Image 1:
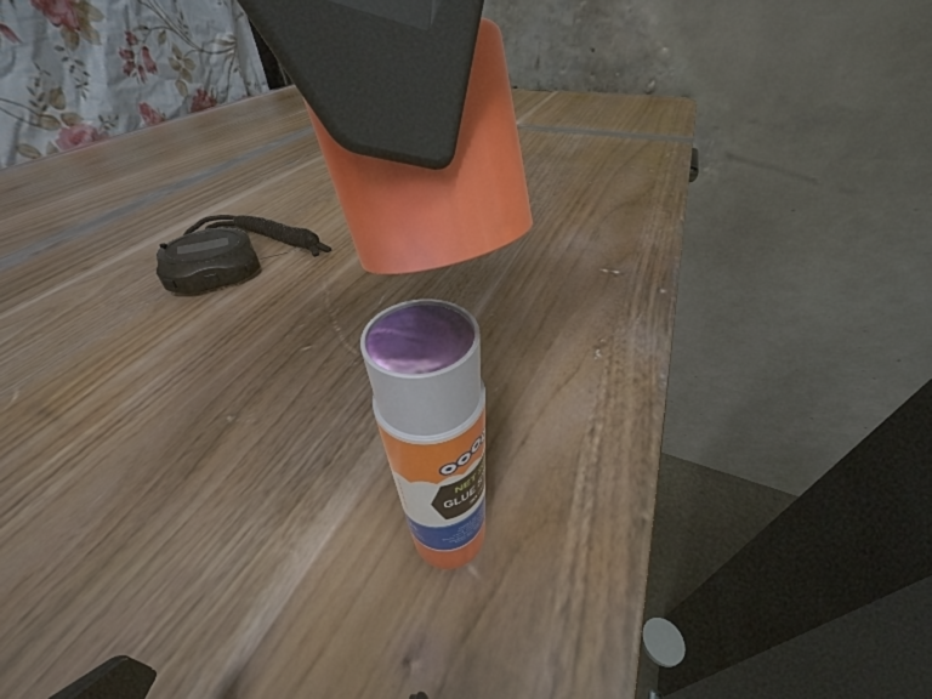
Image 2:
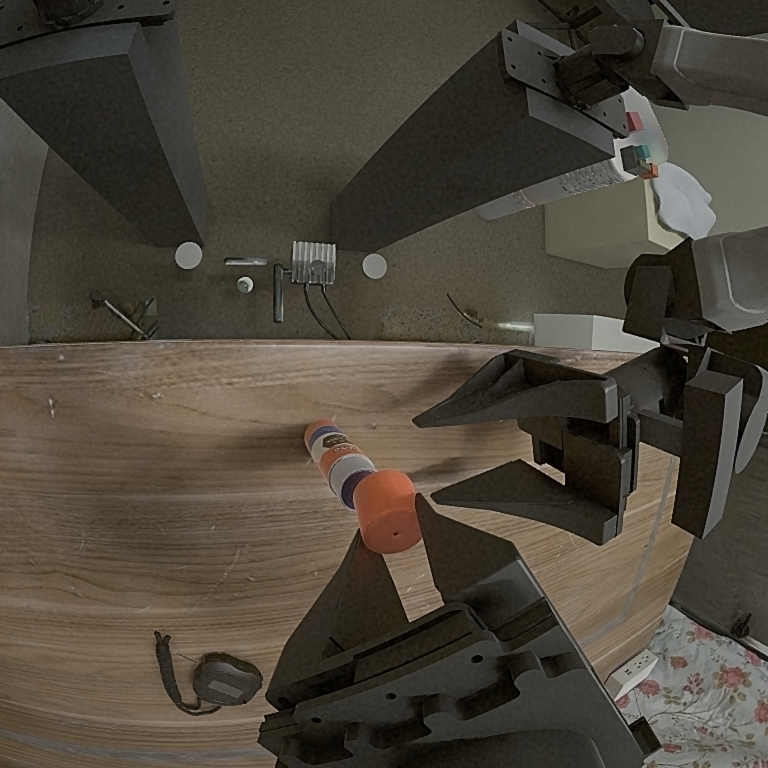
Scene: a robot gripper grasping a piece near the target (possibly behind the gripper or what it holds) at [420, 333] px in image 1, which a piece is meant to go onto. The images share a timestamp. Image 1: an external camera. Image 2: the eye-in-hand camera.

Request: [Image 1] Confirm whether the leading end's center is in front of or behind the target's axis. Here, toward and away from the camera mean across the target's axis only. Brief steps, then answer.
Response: Image 1: leading end at (446, 241), target at (420, 333)
Image 2: leading end at (383, 494), target at (363, 491)
Let g be the gap along the axis, d the offset away from image 1's camera, and s the offset to the right in image 1
s ≈ 6.4 mm
In image 1 it looks 13.8 mm out along the axis: 0.76 g + 0.65 d - 0.03 s = 13.8
In image 2 it looks 6.2 mm across the axis (right is positive): -1.0 d + 0.07 s = 6.2
Solving: g = 23.3 mm, d = -5.8 mm
So: In front
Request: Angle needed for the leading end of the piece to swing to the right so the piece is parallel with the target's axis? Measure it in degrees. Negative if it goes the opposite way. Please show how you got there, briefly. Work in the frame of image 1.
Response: Leading end at (446, 241)
10 mm back along its center line: (428, 173)
If it were straight, that would be at (441, 175)
The difference has a component of 11.6 px to the left
At about 7.02 px/mm, that's 11.6 / 7.02 = 1.7 mm
Its rear end leans asin(1.7 / 10) = 10° that way, so its leading end points to the right
So: -10
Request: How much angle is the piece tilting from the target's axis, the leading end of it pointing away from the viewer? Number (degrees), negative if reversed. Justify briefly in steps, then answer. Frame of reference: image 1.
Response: If it were straight, the piece would be seen about 62° from end-on
It's seen about 77° from end-on
Its rear end leans 77 - 62 = 15° away from the viewer, so its leading end points toward the viewer
So: -15
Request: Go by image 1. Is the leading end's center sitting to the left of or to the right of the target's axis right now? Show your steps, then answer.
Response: Leading end at (446, 241), target at (420, 333)
Gap along the axis ≈ 23.2 mm
Pushed straight on, it lands at (454, 349)
Its miss has a component of 31.8 px to the right
Scale that way ≈ 4.99 px/mm
Offset = 31.8 / 4.99 = 6.4 mm
So: Right
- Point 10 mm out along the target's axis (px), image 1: (414, 293)
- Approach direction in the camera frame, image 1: [0.03, 0.73, 0.68]
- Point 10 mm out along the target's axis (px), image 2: (369, 499)
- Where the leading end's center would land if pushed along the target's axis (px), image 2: (366, 475)
